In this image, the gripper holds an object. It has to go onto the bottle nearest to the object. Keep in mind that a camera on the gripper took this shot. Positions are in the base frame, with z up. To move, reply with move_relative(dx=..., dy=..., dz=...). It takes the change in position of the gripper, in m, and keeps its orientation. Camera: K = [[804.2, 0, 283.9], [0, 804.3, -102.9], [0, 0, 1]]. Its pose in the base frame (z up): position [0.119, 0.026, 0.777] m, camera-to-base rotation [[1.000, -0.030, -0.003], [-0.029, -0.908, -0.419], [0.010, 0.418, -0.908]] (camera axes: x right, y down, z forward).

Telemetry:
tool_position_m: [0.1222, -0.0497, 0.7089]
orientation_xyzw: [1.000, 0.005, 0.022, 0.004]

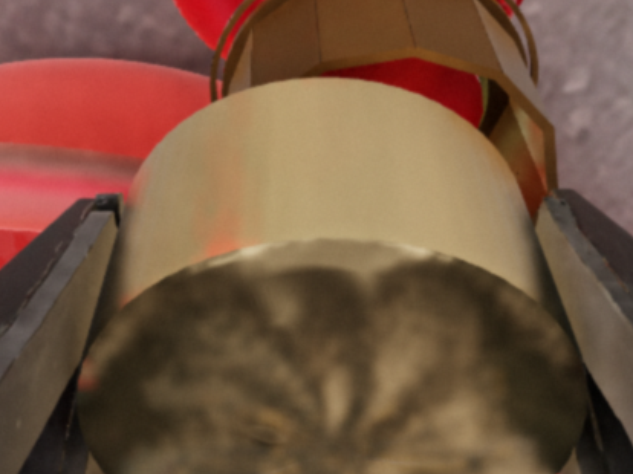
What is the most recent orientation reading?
[1.000, 0.005, 0.022, 0.004]
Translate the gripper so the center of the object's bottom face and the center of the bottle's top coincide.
move_relative(dx=0.0089, dy=0.0021, dz=-0.0053)
